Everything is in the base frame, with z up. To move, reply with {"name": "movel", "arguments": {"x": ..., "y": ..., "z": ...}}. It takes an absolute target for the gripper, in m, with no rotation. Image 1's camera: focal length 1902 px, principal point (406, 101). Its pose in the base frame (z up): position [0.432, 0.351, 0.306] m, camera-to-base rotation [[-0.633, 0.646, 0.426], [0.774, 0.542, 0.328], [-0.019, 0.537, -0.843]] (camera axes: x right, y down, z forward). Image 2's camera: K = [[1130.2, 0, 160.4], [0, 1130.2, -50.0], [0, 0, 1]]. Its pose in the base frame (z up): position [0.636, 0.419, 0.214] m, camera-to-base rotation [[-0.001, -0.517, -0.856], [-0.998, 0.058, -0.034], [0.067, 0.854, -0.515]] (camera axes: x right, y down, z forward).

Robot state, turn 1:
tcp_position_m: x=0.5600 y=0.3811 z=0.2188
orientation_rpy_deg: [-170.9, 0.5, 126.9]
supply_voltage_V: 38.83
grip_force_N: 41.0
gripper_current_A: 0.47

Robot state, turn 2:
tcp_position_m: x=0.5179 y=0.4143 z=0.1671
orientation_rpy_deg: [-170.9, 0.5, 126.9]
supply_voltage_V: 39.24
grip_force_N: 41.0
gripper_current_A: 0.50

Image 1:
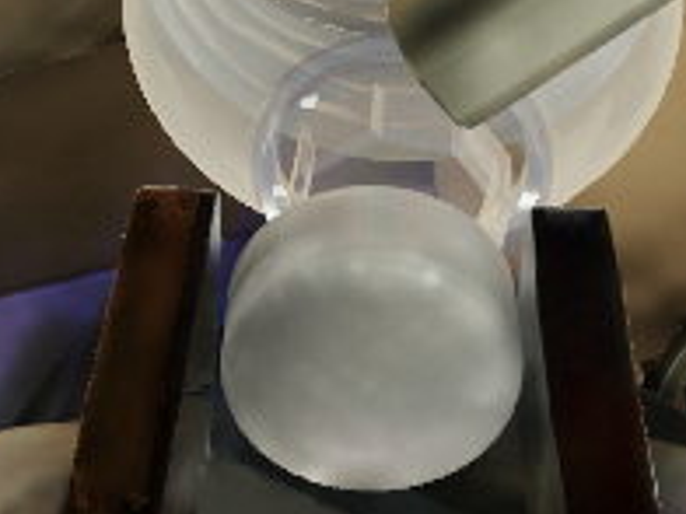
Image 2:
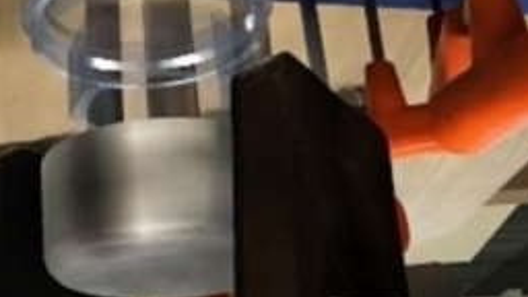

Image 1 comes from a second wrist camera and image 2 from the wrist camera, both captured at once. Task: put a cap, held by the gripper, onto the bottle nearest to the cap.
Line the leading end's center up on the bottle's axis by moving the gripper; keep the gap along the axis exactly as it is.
{"name": "movel", "arguments": {"x": 0.5139, "y": 0.4136, "z": 0.1671}}
